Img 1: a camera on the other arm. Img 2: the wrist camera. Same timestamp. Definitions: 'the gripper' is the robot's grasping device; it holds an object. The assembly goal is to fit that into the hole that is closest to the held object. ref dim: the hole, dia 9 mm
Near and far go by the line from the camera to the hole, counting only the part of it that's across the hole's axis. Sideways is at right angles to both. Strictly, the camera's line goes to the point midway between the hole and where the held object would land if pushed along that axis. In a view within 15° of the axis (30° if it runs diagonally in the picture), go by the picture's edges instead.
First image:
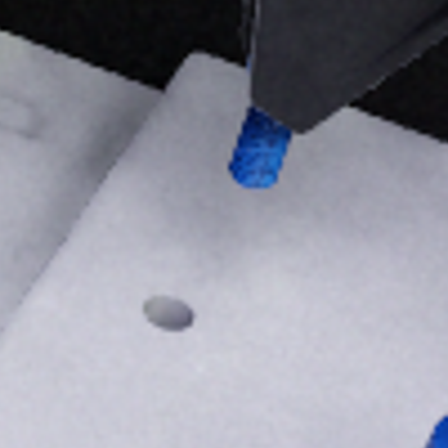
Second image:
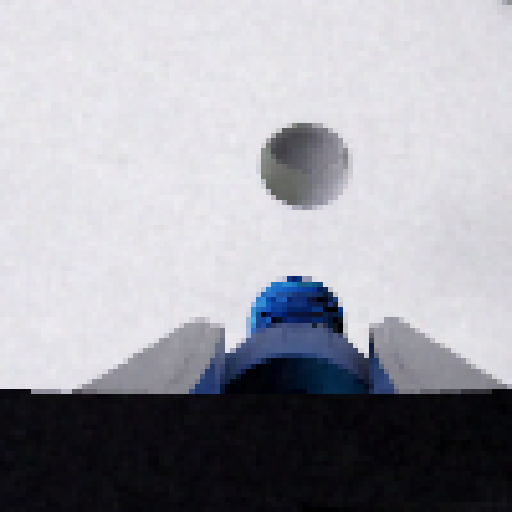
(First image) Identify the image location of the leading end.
(252, 175)

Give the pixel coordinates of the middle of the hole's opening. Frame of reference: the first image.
(168, 312)

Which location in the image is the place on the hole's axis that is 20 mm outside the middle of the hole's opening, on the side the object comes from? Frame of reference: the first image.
(201, 224)

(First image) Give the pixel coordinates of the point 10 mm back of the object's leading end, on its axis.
(268, 126)

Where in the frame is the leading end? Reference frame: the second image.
(296, 318)

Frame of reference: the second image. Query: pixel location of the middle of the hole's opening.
(306, 166)

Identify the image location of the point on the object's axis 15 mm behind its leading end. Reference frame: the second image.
(295, 374)

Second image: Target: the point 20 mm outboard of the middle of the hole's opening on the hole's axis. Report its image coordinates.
(303, 224)

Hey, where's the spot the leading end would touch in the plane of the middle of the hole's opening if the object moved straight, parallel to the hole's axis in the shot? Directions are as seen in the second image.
(302, 213)

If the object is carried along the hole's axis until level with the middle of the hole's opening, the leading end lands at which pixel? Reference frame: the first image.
(197, 316)

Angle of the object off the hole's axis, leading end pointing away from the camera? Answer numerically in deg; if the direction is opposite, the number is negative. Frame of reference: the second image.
+2

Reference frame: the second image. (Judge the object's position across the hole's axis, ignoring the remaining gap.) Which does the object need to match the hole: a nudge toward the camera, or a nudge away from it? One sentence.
It needs a nudge toward the camera.

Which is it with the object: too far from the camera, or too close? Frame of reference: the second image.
Too far from the camera, 5 mm.
